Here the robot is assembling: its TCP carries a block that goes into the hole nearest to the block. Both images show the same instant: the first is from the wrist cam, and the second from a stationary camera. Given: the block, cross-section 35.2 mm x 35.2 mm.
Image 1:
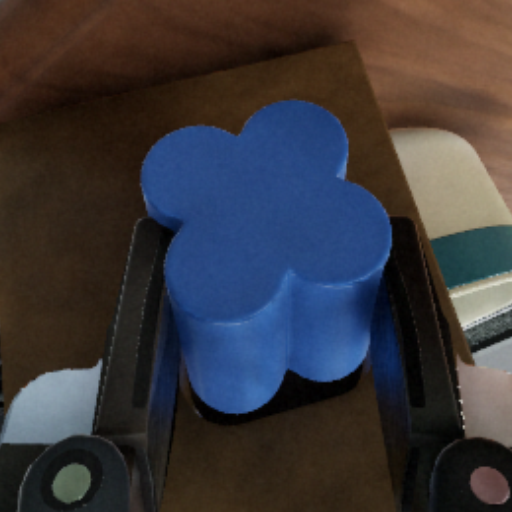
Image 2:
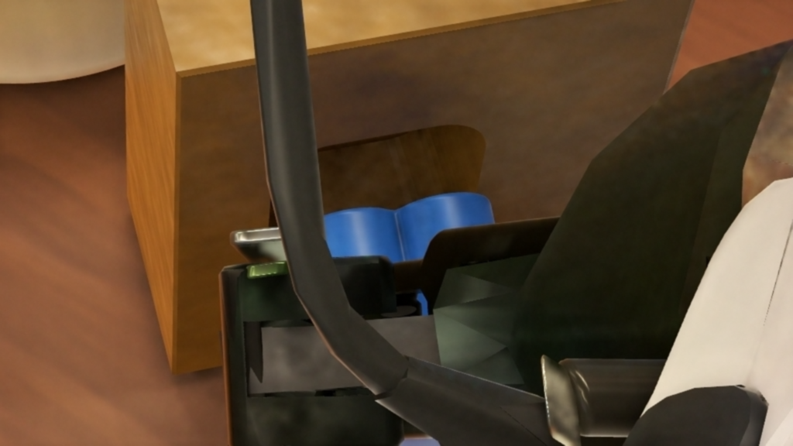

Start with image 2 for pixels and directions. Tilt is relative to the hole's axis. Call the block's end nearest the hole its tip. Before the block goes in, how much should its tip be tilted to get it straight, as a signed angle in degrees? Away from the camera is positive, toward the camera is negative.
+11.4°

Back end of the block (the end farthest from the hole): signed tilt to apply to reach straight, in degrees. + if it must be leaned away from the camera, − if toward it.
-11.4°

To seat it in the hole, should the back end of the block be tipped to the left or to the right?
right

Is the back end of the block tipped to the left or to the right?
left

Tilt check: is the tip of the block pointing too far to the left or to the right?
right

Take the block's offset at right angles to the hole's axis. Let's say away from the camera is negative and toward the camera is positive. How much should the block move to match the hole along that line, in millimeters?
-1.8 mm

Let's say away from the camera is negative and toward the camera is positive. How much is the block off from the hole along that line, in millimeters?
+1.8 mm

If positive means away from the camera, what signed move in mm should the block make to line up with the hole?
+1.8 mm

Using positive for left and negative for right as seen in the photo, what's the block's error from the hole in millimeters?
-0.8 mm

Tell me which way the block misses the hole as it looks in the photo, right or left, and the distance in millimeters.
Right, 0.8 millimeters

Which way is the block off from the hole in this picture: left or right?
right
